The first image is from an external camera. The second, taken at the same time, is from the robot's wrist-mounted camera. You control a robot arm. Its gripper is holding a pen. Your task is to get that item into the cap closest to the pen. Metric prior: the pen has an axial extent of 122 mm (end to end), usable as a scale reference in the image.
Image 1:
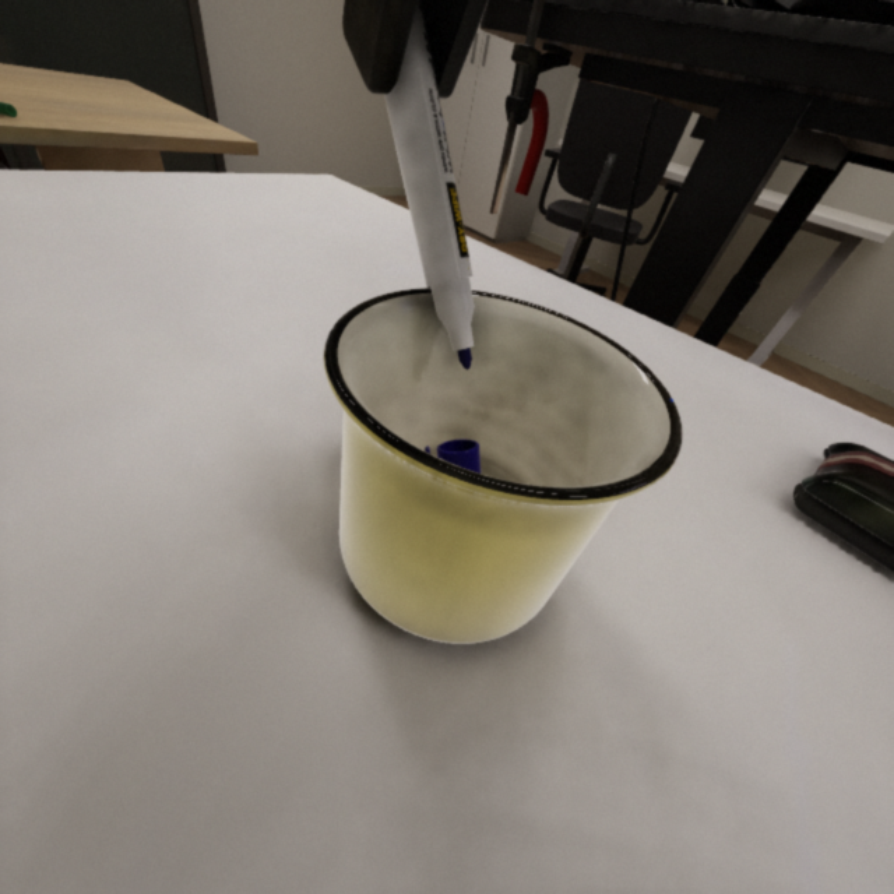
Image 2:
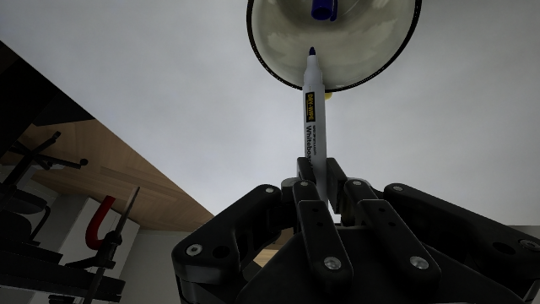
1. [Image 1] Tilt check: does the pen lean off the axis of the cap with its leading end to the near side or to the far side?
far side

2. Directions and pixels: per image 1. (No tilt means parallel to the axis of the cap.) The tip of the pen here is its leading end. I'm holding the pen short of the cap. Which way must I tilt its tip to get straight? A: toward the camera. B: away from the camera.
A

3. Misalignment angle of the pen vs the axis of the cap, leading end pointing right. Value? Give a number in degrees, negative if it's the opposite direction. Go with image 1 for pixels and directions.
+7

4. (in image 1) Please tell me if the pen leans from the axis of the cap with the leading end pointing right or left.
right
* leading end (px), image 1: (467,369)
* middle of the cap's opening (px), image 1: (457,445)
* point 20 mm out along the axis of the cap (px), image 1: (453,391)
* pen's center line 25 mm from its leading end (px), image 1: (452,293)
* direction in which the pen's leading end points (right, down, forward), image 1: [0.22, 0.92, 0.33]
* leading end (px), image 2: (312,46)
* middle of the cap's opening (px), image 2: (321,13)
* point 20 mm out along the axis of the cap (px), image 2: (319,40)
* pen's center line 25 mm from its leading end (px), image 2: (313,81)
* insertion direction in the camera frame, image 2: [0.10, -0.99, 0.09]
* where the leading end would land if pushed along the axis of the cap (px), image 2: (315,10)
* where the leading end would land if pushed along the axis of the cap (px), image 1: (473,443)

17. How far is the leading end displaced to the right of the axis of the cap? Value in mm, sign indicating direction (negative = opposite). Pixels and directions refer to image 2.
-5

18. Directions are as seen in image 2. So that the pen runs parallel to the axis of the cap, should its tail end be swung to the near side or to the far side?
near side

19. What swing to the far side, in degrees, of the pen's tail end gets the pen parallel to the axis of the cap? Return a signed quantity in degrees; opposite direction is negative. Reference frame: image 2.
-3
